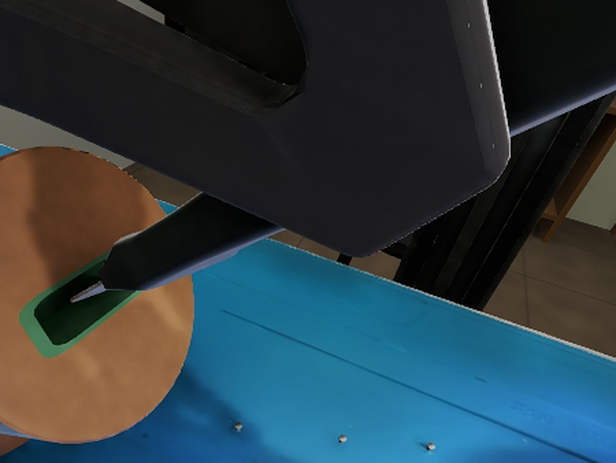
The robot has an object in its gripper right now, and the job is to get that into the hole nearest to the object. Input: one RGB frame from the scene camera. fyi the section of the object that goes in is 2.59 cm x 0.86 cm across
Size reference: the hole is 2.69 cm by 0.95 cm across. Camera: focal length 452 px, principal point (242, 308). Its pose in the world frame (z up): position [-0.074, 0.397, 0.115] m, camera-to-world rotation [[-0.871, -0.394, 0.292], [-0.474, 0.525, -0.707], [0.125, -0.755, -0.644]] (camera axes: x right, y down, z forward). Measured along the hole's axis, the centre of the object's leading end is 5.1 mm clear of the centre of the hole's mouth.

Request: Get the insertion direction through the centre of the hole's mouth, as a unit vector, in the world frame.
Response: [0.83, 0.00, -0.55]
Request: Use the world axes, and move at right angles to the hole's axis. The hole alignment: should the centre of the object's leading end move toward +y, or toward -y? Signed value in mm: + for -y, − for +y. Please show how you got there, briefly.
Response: Move toward the bottom of the picture ≈ 0.5 mm, along [-0.52, 0.36, -0.78]
Move away from the viewer ≈ 0.2 mm, along [-0.20, -0.93, -0.30]
y: 0.5 × 0.36 + 0.2 × -0.93 = 0.0 mm
Answer: 0.0
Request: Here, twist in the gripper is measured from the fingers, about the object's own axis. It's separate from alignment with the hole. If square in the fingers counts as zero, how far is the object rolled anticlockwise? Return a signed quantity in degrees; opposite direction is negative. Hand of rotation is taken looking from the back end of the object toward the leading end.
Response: -20
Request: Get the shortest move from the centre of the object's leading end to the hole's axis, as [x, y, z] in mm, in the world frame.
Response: [-0.3, 0.0, -0.5]
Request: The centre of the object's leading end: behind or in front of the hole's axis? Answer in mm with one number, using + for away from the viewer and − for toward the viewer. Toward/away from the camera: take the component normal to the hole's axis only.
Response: -0.2
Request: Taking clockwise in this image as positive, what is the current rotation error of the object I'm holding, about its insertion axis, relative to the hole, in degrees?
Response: +13°
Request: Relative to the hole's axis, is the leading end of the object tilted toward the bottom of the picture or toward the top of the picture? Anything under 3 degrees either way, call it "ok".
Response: down
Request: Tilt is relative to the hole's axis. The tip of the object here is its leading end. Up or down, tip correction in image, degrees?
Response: Up 10°
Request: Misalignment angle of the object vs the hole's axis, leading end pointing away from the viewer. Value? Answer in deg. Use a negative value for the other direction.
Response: +5
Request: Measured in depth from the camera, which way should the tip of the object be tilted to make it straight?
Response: Toward the camera
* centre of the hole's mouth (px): (96, 292)
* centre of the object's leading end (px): (110, 287)
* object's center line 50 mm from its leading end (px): (322, 172)
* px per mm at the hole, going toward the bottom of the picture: 5.0
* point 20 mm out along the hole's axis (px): (165, 280)
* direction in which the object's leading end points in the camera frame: [-0.70, 0.24, 0.67]
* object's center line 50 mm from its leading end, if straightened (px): (354, 241)
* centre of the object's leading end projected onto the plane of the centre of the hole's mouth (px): (94, 290)
